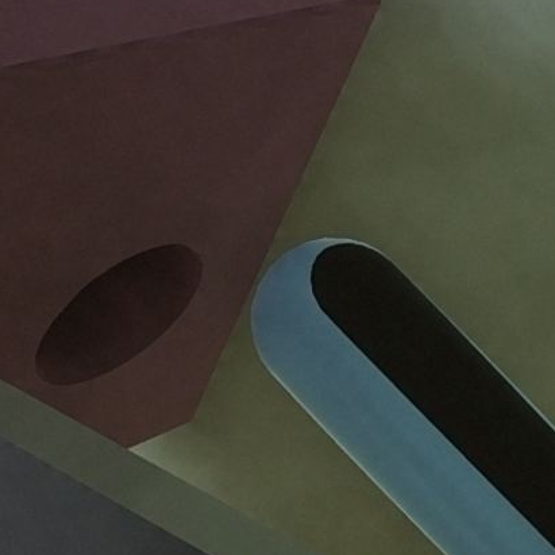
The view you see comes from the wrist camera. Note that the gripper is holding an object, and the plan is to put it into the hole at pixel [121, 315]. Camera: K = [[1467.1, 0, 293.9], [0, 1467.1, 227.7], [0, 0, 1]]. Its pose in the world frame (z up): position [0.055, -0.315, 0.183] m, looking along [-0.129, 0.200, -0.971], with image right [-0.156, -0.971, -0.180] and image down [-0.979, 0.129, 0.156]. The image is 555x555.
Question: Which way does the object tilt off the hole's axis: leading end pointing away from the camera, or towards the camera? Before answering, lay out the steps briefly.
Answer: If it were straight, the object would be seen about 65° from end-on
It's seen about 74° from end-on
Its back end leans 74 - 65 = 9° away from the camera, so its leading end points towards the camera
So: Towards
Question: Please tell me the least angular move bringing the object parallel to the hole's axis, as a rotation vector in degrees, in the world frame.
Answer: [-4, 6, 3]
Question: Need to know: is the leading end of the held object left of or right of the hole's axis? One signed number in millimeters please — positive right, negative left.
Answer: 13.3
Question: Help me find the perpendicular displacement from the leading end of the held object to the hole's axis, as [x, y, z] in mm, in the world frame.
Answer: [-6.3, 10.5, 5.6]
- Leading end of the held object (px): (280, 261)
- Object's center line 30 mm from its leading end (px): (522, 519)
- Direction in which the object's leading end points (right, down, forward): [-0.66, -0.69, 0.29]
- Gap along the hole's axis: 5.7 mm
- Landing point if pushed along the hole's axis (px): (240, 220)
